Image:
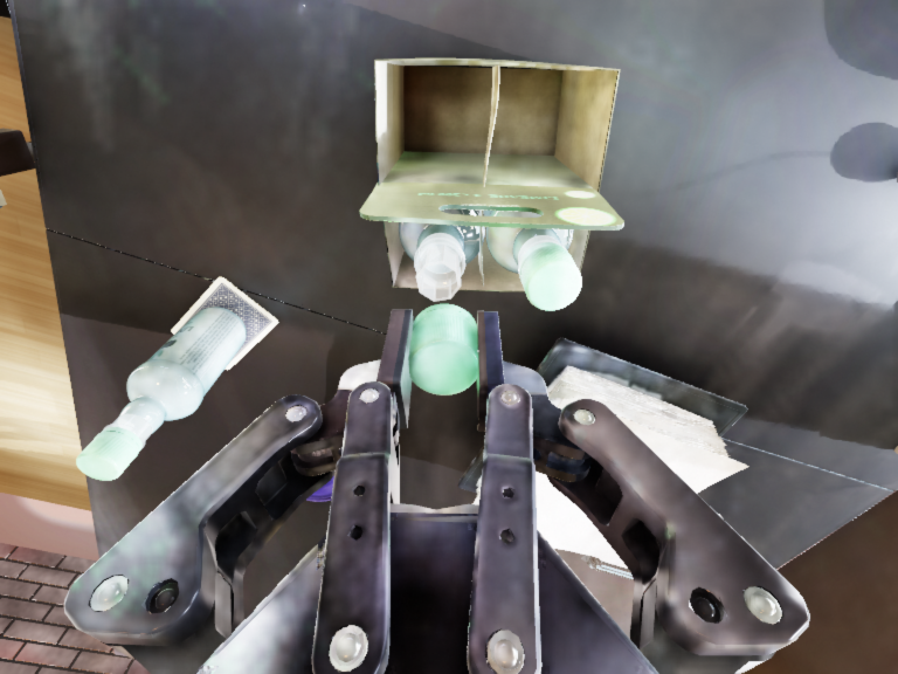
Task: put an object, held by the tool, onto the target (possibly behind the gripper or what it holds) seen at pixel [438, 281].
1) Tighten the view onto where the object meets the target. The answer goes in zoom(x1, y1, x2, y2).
zoom(330, 200, 510, 380)
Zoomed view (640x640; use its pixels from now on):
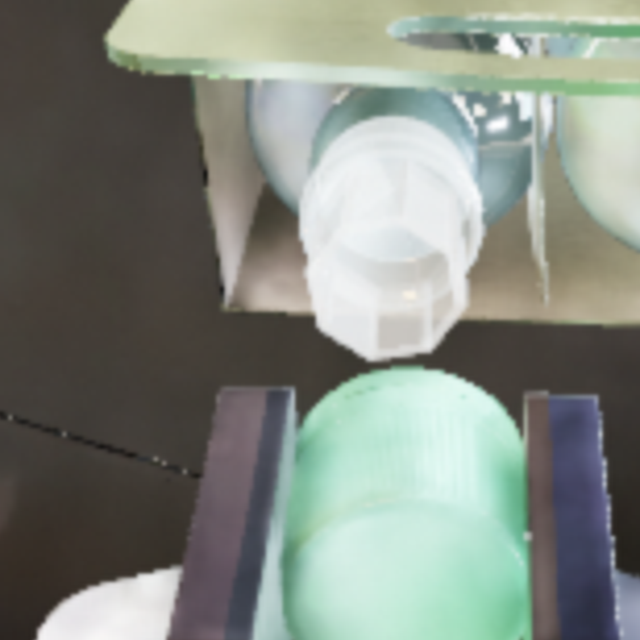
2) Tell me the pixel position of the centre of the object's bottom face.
(409, 466)
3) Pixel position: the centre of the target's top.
(387, 289)
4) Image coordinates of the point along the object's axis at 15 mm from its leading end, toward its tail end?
(406, 553)
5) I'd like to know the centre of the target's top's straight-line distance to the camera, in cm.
18.7 cm
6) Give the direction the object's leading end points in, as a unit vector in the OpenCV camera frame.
[0.01, -0.58, 0.81]
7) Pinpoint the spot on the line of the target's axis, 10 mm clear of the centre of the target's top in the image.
(384, 326)
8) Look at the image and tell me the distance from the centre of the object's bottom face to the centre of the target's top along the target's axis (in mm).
35.2
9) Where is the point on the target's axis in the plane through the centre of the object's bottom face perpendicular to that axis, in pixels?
(377, 435)
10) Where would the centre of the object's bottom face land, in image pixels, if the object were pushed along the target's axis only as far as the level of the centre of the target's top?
(413, 318)
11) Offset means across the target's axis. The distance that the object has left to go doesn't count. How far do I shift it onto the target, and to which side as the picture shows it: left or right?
3.5 mm to the left
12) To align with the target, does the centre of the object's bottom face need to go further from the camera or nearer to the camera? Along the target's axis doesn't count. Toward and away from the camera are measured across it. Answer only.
Nearer
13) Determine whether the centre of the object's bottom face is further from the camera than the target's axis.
Yes
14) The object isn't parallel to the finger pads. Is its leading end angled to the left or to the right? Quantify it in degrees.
0 deg
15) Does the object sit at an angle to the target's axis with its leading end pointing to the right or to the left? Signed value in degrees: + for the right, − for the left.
0
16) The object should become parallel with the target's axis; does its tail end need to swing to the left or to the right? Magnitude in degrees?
0 deg
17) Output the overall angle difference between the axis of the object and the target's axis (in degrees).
2
